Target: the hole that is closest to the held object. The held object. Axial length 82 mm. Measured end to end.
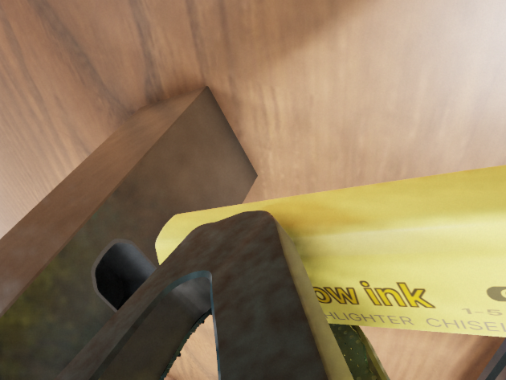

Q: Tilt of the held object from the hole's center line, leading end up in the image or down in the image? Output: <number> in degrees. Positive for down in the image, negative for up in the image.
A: 1
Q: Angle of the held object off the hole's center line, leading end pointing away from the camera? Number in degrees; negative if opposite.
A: 8
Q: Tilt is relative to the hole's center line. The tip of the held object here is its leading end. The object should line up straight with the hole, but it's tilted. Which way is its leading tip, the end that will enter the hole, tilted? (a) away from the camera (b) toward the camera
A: a
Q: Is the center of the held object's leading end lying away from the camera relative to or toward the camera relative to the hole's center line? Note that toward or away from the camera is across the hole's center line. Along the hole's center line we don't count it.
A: toward
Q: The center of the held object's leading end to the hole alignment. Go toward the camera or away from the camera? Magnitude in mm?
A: away, 10 mm
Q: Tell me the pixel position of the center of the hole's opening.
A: [134, 285]
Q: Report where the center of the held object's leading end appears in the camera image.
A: [198, 264]
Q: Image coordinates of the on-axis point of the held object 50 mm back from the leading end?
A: [445, 257]
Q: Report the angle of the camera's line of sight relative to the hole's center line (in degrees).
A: 40 deg
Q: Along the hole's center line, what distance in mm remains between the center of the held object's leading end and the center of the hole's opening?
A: 32 mm
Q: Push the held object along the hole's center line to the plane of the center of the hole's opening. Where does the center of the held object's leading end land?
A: [106, 264]
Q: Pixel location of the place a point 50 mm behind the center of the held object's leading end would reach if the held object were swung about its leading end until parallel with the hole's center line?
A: [457, 264]
